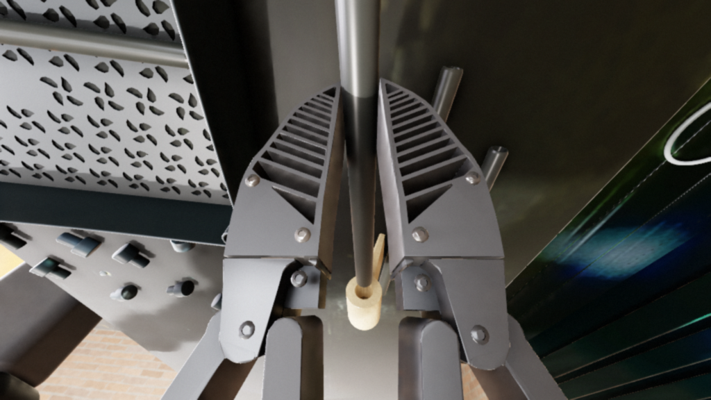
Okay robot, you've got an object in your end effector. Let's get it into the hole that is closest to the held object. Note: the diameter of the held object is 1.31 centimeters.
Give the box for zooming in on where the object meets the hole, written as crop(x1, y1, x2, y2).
crop(310, 230, 410, 330)
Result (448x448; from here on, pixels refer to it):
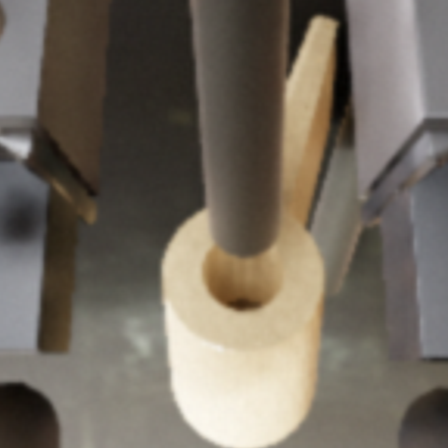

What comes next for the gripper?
Swing the object's tail end 6 degrees to the far side, pivoting on its leading end. Then push it straight in.
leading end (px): (244, 227)
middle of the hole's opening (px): (243, 271)
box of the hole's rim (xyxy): [201, 233, 285, 311]
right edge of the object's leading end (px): (280, 227)
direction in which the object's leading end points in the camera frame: [0.04, 0.72, 0.69]
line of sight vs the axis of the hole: 30 degrees
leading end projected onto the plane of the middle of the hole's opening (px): (244, 269)
